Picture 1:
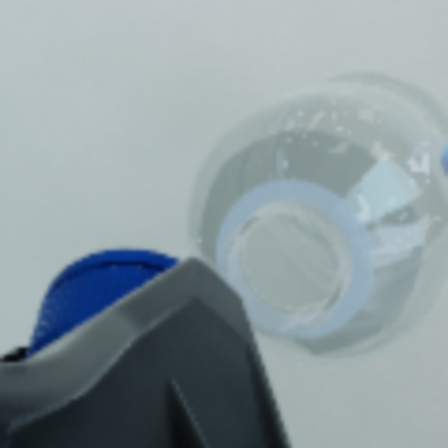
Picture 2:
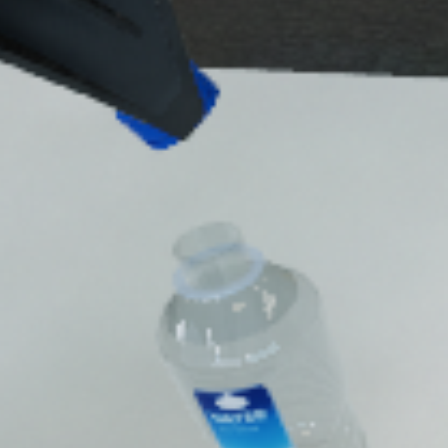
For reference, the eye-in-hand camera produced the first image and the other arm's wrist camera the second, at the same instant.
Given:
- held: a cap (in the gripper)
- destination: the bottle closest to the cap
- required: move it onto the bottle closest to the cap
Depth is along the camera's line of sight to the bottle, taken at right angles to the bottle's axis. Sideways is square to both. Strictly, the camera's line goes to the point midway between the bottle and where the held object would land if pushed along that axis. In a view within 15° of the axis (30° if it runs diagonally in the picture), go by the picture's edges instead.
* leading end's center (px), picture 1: [137, 326]
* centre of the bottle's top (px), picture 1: [279, 276]
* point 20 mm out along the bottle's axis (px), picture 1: [253, 308]
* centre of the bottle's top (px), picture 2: [207, 241]
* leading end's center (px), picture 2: [184, 116]
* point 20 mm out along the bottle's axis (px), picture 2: [186, 194]
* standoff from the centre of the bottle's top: 42.3 mm
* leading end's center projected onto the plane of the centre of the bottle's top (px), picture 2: [226, 220]
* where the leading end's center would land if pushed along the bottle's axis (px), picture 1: [214, 256]

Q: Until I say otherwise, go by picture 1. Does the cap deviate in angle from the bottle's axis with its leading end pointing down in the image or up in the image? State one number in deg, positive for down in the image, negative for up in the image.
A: -24

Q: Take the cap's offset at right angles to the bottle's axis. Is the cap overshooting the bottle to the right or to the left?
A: left

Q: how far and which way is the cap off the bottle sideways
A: 12.7 mm left

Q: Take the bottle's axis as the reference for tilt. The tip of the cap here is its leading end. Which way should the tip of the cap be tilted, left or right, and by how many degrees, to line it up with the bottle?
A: Right, 10 degrees

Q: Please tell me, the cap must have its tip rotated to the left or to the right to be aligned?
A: To the right.

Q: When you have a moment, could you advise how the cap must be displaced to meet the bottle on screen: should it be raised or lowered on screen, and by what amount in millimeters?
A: Lowered, 2.7 mm
